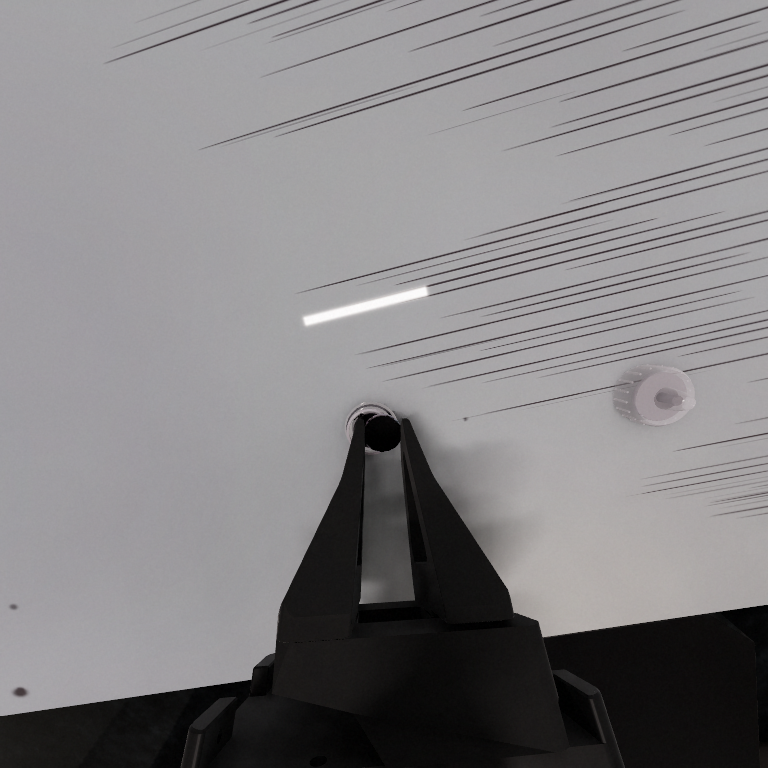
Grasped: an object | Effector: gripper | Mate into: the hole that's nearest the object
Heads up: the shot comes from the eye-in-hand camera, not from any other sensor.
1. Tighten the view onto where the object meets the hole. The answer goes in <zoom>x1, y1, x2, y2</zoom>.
<zoom>330, 340, 460, 470</zoom>
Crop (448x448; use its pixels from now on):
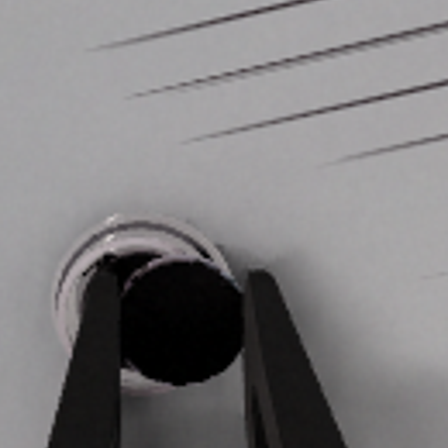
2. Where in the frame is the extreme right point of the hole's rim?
(210, 333)
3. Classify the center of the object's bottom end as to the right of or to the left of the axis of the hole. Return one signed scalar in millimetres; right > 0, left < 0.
+6.1
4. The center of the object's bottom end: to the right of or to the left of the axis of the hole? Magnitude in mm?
6.1 mm right
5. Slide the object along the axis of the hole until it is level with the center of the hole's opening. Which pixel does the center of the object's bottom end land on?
(181, 310)
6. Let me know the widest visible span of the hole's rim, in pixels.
146
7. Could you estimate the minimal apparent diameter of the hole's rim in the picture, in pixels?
138
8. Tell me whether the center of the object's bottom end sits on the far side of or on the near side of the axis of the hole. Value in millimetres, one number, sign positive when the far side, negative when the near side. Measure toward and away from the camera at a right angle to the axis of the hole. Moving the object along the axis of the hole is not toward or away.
-2.6
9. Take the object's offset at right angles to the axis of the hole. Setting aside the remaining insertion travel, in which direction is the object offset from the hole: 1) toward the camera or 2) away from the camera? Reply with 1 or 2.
1
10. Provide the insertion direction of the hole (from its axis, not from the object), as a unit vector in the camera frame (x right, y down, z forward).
[0.04, -0.16, 0.99]
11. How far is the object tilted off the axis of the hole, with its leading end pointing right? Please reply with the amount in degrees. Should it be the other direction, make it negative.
-6
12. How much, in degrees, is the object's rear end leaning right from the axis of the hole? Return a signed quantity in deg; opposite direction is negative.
+6
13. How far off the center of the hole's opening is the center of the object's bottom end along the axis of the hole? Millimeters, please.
2.7 mm
